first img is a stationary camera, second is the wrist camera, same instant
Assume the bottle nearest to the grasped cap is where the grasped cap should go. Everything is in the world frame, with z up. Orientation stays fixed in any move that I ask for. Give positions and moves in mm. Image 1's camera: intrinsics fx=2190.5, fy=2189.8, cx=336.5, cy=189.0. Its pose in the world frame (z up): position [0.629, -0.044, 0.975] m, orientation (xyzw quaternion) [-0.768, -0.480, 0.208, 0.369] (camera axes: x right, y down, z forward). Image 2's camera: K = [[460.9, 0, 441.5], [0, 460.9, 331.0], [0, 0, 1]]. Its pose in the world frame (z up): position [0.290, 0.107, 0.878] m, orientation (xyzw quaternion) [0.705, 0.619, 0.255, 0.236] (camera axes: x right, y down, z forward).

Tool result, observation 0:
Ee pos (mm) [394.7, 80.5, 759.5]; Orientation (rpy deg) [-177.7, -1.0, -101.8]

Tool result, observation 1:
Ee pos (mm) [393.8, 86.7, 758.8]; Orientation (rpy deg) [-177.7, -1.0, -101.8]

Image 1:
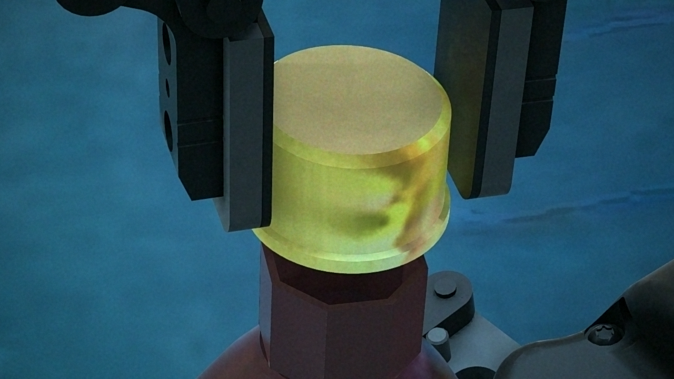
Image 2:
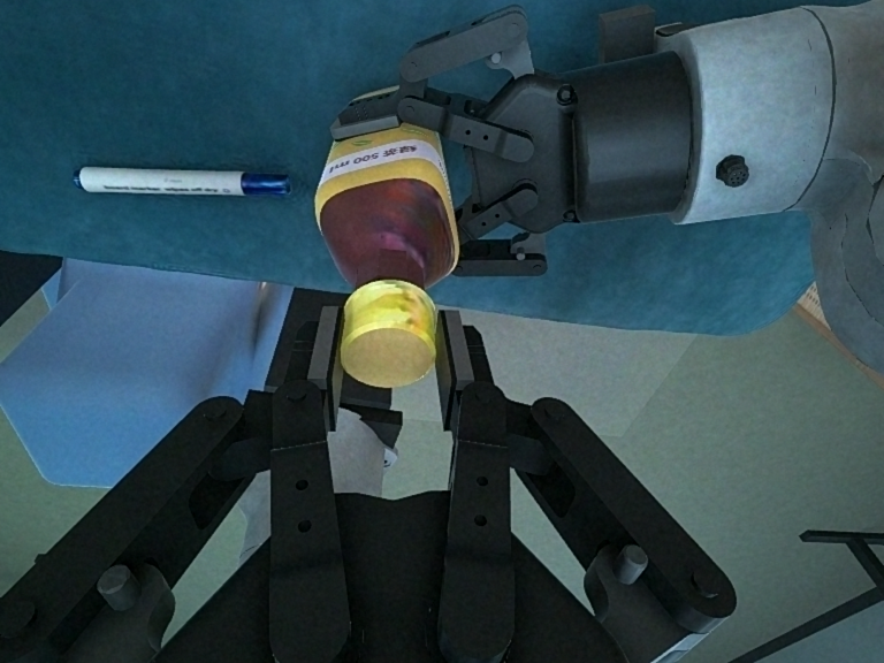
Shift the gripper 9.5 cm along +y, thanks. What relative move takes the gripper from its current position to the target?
[0.0, 95.0, 0.0]
